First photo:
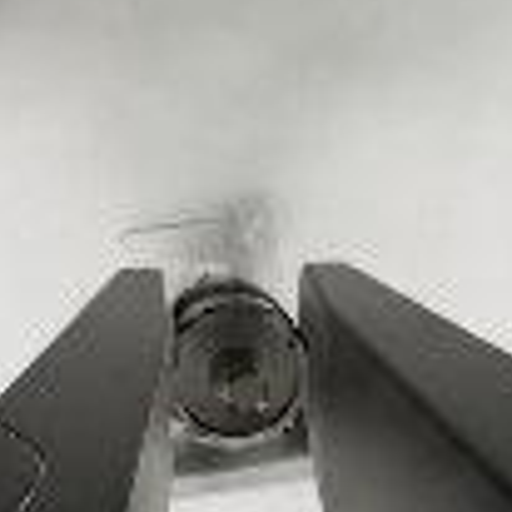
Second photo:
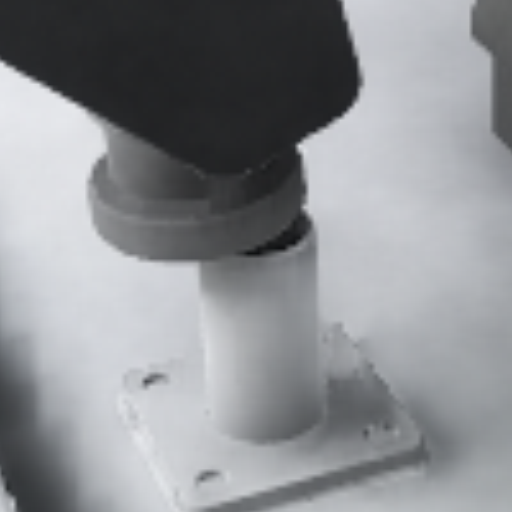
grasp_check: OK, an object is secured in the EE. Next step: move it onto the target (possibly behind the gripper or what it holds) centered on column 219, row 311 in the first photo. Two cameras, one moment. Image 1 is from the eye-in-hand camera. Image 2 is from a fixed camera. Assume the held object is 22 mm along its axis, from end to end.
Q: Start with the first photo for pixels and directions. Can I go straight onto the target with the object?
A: Not yet. Tilt the object's rear end 3 deg toward the top of the picture, pivoting on its leading end. Move the object 3.6 mm toward the top of the picture. Then guide it straight on.
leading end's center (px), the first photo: (222, 349)
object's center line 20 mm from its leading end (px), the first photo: (244, 387)
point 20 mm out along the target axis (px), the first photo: (241, 331)
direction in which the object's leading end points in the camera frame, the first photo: [-0.02, 0.12, 0.99]
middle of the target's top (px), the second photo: (254, 226)
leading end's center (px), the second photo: (200, 208)
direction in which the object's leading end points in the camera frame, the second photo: [0.10, 0.91, 0.41]
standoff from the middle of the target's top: 2.1 mm
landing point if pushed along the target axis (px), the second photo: (202, 236)
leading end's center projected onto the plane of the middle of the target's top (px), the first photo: (220, 346)
